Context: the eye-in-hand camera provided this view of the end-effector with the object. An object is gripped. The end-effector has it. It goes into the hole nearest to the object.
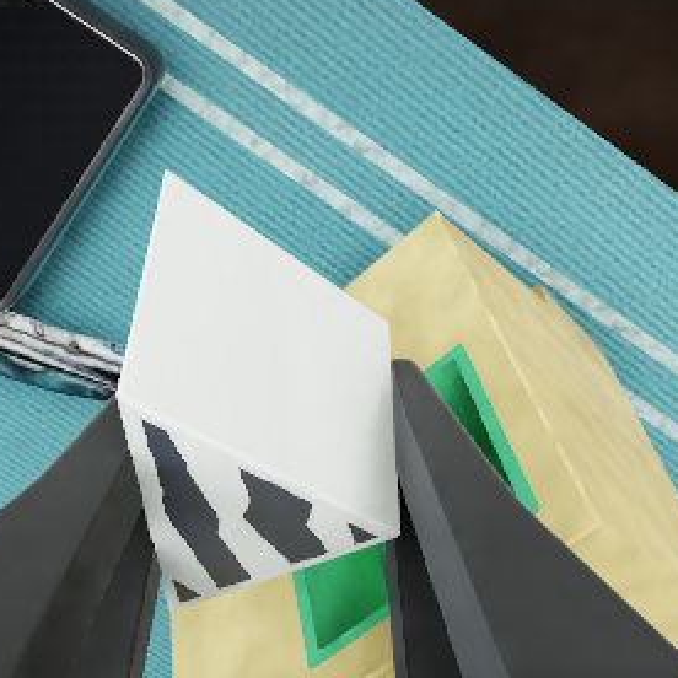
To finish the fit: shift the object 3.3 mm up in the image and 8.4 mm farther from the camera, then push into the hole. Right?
Not yet. Turn the object 16.2° counterclockwise, as seen from its back end. Then make that move, and slide it straight in.
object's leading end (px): [282, 466]
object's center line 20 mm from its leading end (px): [171, 411]
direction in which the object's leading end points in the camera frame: [0.68, 0.54, 0.50]
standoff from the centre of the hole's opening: 30.5 mm
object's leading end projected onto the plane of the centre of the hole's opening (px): [417, 535]
